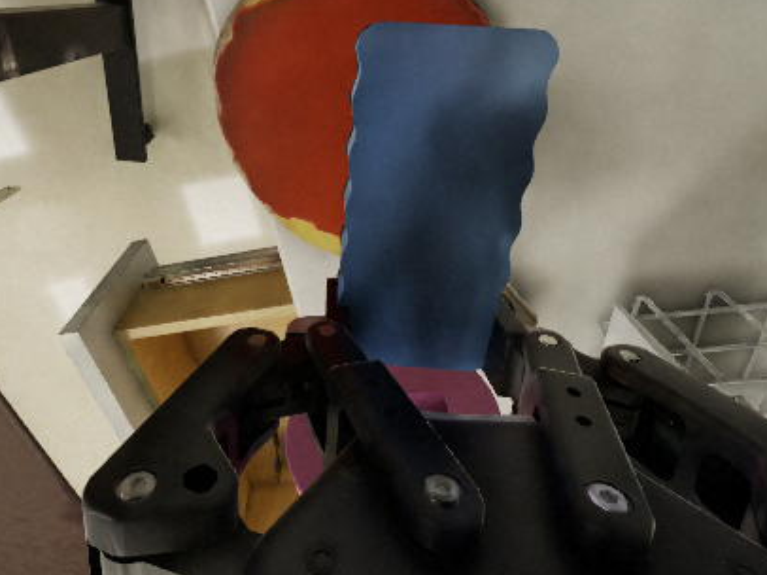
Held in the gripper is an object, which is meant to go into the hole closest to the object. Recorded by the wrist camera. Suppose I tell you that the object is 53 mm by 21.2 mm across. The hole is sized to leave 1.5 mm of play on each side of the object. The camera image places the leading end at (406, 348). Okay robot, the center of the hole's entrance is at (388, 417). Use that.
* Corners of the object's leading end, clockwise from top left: (341, 326), (464, 335), (479, 374), (341, 363)
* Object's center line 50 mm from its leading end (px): (424, 218)
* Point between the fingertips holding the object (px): (404, 303)
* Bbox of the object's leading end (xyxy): [341, 326, 479, 374]
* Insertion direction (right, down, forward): [0.24, 0.87, 0.44]
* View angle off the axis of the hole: 39°
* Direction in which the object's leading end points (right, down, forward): [-0.05, 0.93, 0.36]
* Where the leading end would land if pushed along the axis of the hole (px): (428, 456)
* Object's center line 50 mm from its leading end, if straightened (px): (381, 229)
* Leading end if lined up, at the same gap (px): (362, 317)
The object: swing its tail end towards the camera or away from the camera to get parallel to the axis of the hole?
Towards
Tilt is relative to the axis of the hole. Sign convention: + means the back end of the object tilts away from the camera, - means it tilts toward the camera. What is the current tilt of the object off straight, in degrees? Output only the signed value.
+5
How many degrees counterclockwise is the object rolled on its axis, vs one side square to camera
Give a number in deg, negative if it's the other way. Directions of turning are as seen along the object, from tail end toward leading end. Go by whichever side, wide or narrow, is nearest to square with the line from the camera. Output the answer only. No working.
12
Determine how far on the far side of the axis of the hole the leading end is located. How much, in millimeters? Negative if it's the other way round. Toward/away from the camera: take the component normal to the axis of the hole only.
-21.8
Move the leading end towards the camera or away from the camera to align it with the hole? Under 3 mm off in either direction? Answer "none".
Away
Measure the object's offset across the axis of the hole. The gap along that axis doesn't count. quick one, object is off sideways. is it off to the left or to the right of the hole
to the right
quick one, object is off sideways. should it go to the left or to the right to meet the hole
to the left
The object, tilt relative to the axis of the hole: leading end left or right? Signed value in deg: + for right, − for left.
-17
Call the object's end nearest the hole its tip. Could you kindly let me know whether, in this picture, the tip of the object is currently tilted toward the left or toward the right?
The tip is tilted toward the left.
